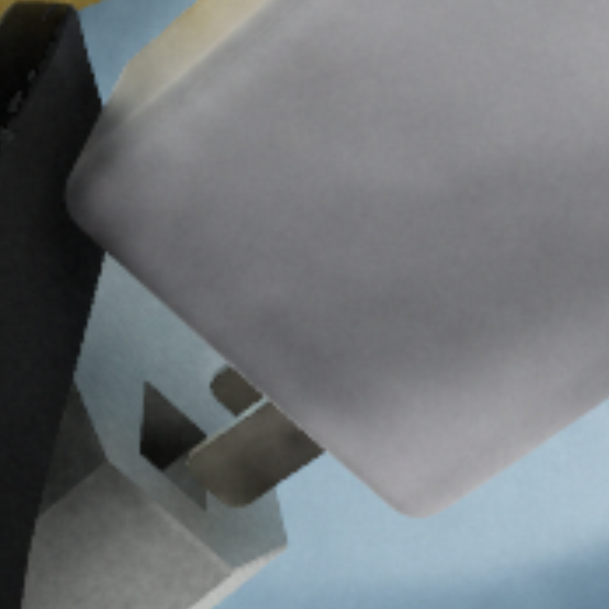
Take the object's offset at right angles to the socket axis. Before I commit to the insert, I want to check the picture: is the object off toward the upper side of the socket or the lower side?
It's off toward the lower side in the picture.
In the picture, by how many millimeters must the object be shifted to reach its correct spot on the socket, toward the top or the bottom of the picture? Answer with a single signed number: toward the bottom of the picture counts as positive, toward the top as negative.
-2.8 mm
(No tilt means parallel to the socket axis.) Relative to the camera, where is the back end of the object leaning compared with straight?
Toward the camera
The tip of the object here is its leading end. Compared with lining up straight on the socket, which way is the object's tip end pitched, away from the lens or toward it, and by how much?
Away from the lens, 13°
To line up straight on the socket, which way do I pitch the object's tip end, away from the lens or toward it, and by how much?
Toward the lens, 13°
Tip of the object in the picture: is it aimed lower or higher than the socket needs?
higher
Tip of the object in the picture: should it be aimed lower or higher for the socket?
lower
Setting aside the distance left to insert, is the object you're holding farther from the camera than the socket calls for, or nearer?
Farther
